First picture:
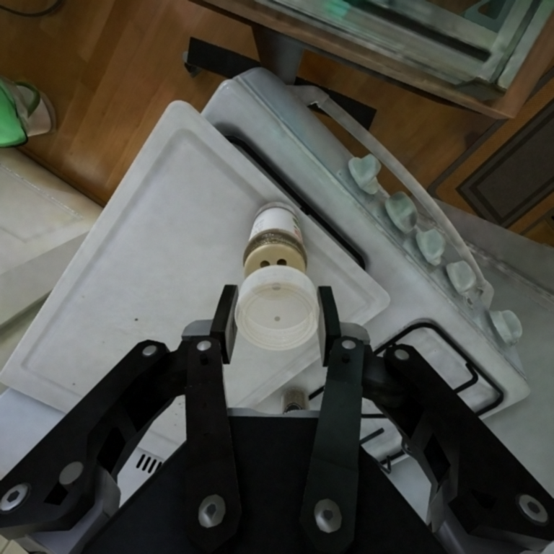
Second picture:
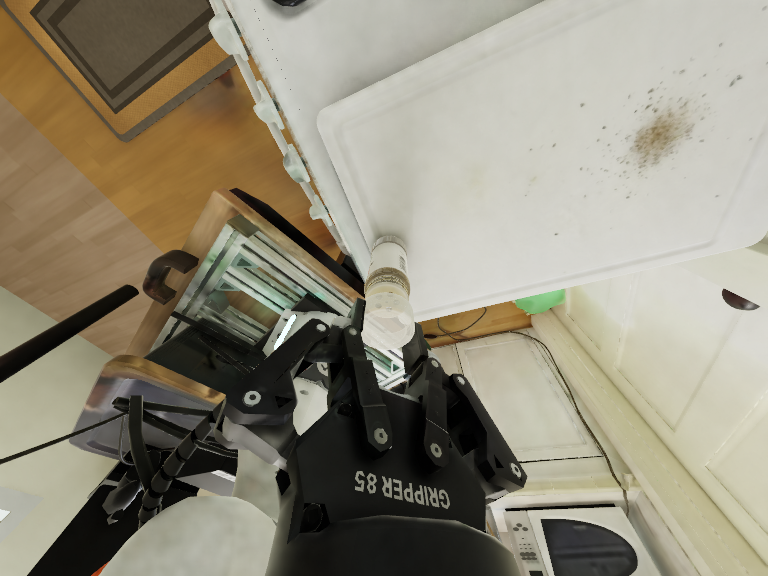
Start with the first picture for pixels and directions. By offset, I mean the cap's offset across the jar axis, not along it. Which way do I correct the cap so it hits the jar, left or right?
left
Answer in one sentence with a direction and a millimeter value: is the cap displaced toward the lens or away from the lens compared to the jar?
It is displaced 4.4 mm away from the lens.
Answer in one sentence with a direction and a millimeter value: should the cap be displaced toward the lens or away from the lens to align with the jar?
It should be displaced 4.4 mm toward the lens.
